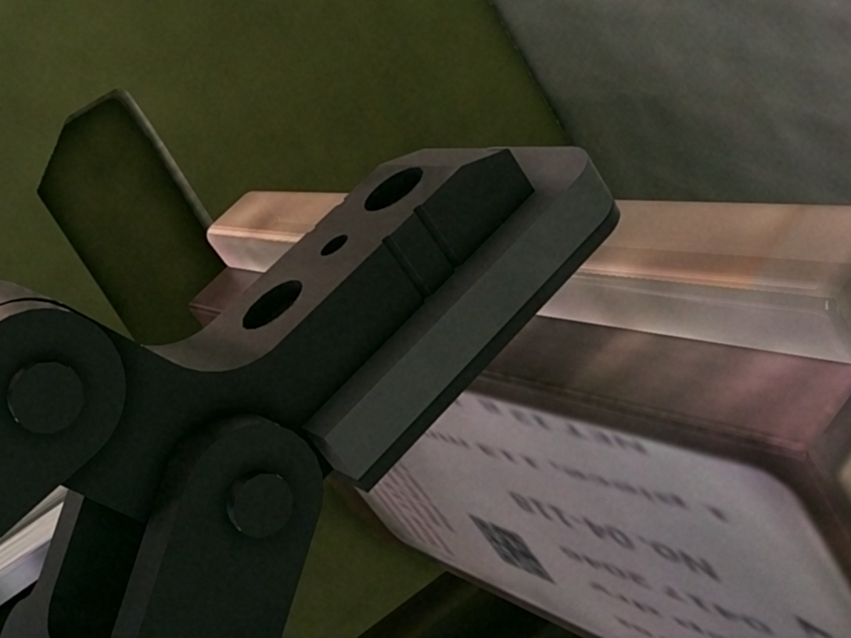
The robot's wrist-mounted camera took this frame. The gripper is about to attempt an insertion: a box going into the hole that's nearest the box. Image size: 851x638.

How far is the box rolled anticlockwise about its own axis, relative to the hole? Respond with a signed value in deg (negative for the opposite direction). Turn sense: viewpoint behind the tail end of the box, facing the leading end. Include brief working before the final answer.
Across its leading end, its midline runs from (283, 426) to (366, 339)
Matched to the hole, that would run from (278, 420) to (370, 346)
So it's rolled about 8° anticlockwise
=> 8
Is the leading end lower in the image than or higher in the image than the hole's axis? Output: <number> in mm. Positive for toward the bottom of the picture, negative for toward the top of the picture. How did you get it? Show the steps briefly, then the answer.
Leading end at (325, 382), hole at (182, 293)
Gap along the axis ≈ 9.2 mm
Pushed straight in, it lands at (313, 375)
Its miss has a component of 85.5 px toward the bottom of the picture
Scale that way ≈ 5.76 px/mm
Offset = 85.5 / 5.76 = 14.8 mm
=> 14.8
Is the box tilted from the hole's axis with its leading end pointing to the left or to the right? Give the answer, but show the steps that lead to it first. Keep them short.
Leading end at (325, 382)
50 mm back along its center line: (514, 438)
If it were straight, that would be at (421, 436)
The difference has a component of 98.6 px to the right
At about 7.28 px/mm, that's 98.6 / 7.28 = 13.5 mm
Its tail end leans asin(13.5 / 50) = 16° that way, so its leading end points to the left
=> Left
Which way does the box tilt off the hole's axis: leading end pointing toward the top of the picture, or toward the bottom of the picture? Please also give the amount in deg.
1° up
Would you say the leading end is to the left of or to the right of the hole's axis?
Right
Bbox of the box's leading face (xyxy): [189, 191, 458, 533]
